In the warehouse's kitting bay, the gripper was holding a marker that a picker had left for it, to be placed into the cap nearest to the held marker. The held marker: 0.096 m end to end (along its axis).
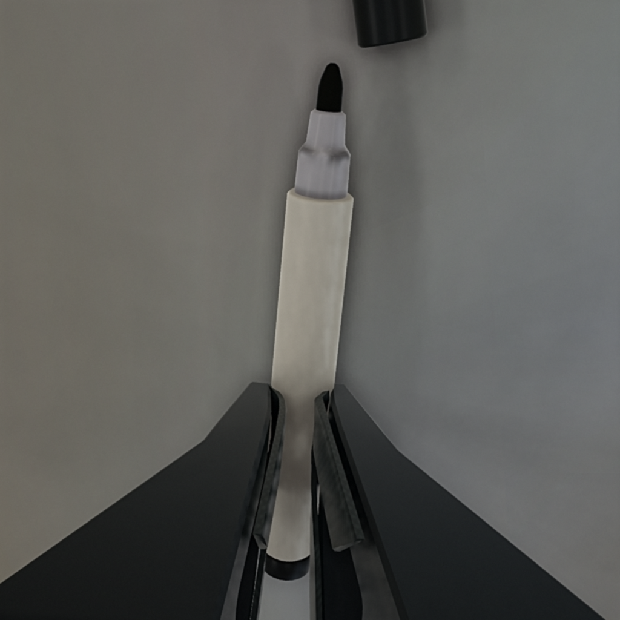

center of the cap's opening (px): (392, 41)
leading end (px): (333, 63)
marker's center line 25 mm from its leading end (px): (318, 222)
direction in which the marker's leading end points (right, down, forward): [0.09, -0.92, -0.38]
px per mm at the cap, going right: 6.6
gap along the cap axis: 0.1 cm
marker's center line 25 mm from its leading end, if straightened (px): (357, 221)
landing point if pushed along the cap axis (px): (331, 53)
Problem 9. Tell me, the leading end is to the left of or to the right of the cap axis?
left
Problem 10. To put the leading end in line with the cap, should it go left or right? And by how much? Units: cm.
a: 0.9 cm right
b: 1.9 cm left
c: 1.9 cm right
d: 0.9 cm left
a
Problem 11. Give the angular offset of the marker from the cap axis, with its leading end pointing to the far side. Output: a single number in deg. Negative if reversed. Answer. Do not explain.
0
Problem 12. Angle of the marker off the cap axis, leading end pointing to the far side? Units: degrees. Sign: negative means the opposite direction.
0
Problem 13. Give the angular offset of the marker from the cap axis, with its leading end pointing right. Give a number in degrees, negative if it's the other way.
+15
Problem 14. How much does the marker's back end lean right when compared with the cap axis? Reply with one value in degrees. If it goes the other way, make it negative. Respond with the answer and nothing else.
-15
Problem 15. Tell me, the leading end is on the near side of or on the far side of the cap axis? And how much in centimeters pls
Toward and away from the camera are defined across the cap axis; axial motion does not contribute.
Unclear from this view: probably between 1.3 cm to the near side and 0.1 cm to the near side. I'd look again from closer, or from another side.
